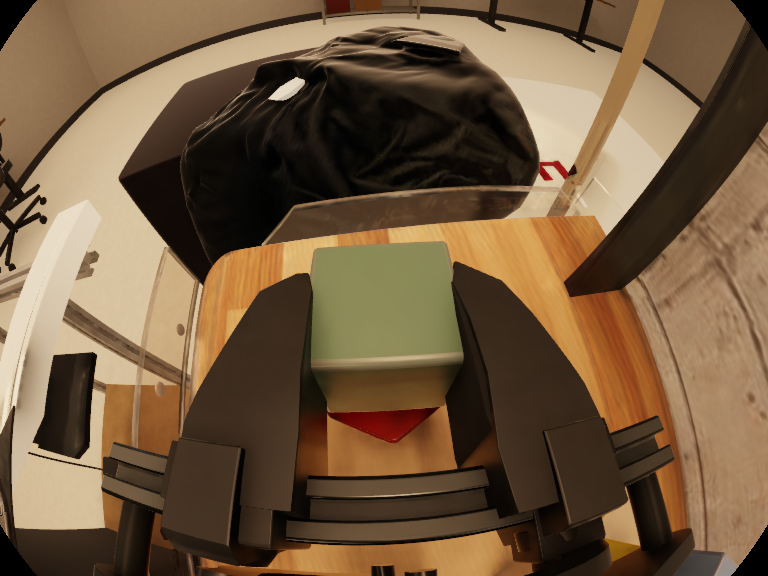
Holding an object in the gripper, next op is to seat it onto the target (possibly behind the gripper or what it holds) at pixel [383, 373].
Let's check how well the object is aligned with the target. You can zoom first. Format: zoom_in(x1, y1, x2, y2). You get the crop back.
zoom_in(250, 270, 490, 510)
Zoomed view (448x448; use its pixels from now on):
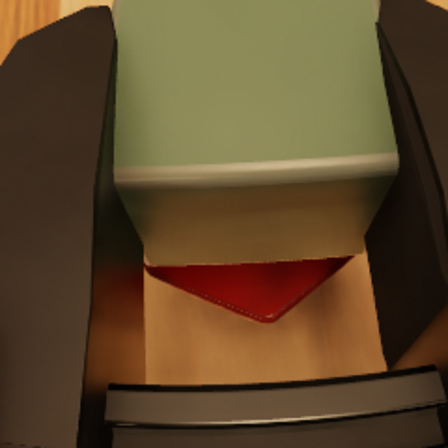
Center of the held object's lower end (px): (251, 166)
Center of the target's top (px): (249, 193)
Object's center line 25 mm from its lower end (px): (244, 63)
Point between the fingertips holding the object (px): (247, 71)
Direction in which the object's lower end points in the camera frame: [0.03, 0.62, 0.78]
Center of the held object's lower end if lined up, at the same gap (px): (247, 169)
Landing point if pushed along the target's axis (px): (252, 190)
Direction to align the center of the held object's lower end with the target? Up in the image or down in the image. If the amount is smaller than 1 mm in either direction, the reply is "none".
none
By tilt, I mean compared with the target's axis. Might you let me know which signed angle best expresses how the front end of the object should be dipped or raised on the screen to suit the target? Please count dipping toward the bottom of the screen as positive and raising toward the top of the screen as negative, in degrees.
-8°
